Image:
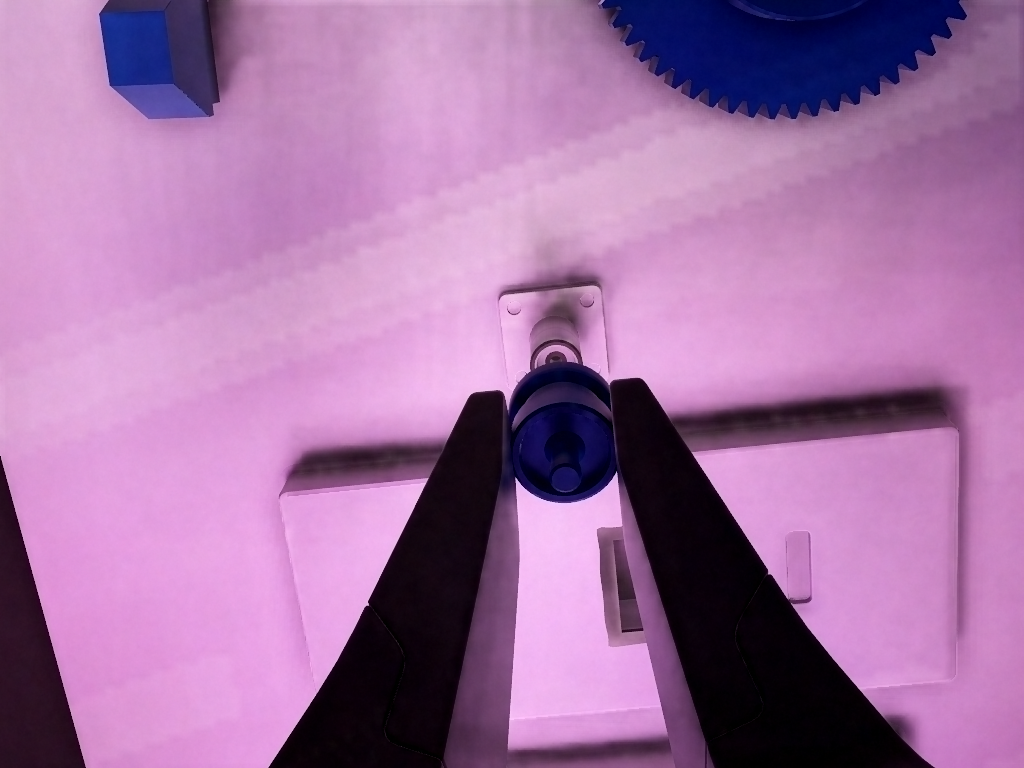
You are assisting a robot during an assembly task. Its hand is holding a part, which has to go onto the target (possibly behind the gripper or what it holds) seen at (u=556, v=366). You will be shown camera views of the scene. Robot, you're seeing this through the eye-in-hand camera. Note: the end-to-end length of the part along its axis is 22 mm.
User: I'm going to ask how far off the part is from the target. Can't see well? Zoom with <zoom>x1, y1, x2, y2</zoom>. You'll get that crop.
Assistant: <zoom>440, 280, 670, 510</zoom>
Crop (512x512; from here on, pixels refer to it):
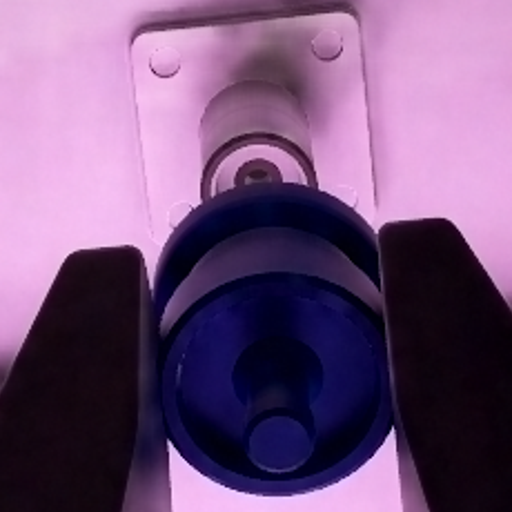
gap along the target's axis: 26.6 mm
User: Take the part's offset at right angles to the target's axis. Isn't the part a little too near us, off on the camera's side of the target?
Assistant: Yes
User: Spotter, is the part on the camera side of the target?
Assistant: Yes
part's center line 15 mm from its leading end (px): (278, 388)
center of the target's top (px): (259, 191)
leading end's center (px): (273, 290)
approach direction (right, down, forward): [0.01, -0.32, 0.95]
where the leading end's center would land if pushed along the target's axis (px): (261, 163)
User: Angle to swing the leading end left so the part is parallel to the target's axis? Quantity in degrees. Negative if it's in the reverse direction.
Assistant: 1
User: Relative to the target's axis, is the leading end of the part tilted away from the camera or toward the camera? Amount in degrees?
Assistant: 1 deg toward
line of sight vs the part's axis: 21 deg
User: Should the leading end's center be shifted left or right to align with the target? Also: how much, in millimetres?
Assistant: 0.4 mm left
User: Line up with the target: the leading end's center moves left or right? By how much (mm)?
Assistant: 0.4 mm left
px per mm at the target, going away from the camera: 13.4
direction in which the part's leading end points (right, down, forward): [0.02, -0.34, 0.94]
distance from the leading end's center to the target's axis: 2.1 mm
